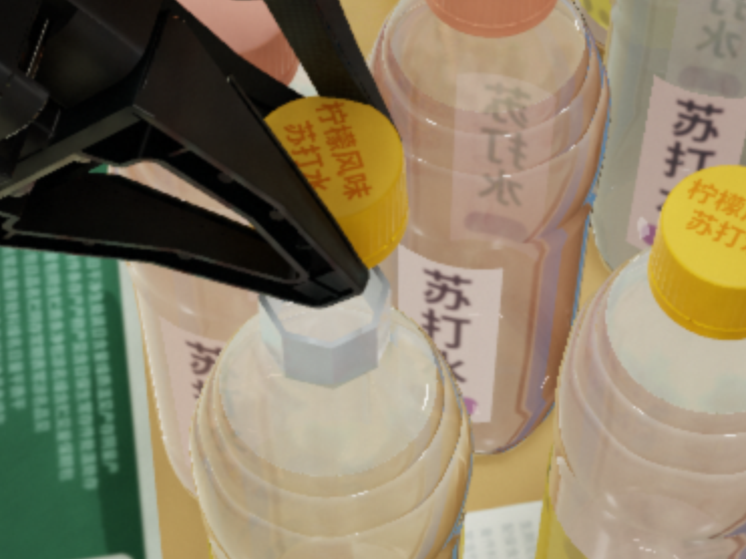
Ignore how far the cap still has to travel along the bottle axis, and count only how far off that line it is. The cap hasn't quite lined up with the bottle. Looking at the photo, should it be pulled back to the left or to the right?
It should be pulled back to the left.

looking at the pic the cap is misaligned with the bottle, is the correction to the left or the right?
to the left

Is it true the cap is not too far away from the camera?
No

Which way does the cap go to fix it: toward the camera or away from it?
Toward the camera, 14.9 mm.
